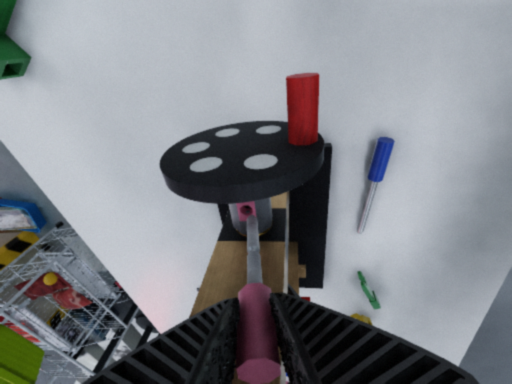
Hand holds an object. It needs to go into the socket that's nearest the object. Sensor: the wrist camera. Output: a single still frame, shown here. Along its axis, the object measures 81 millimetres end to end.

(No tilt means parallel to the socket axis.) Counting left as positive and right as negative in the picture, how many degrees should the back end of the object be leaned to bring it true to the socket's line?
8°
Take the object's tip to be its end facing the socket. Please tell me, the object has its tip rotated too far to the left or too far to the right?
Too far to the left.
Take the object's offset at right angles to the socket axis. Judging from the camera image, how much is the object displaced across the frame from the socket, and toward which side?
3.9 mm toward the right
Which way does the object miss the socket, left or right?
right
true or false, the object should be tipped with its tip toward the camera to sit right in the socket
true
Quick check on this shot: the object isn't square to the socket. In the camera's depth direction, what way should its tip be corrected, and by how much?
Toward the camera, 10°
